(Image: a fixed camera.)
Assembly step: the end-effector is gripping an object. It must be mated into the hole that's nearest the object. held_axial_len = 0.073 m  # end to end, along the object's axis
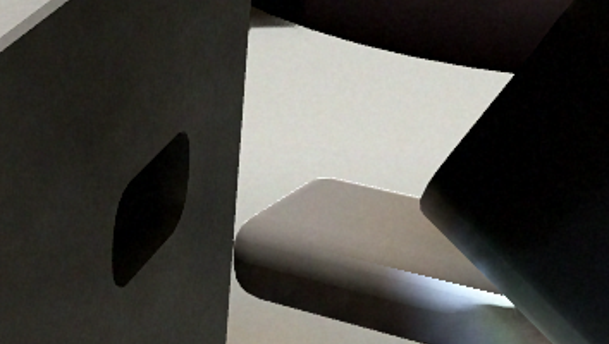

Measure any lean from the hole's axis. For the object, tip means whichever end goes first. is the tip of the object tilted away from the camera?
yes
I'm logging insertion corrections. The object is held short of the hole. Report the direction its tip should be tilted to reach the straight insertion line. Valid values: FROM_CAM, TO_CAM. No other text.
TO_CAM
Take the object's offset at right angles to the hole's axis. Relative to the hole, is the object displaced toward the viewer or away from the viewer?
Away from the viewer
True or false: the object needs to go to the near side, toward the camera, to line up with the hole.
True
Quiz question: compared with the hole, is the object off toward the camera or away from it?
Away from it
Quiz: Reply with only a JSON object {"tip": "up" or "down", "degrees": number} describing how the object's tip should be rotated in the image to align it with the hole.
{"tip": "down", "degrees": 2}
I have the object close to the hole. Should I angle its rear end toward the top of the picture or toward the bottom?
Top
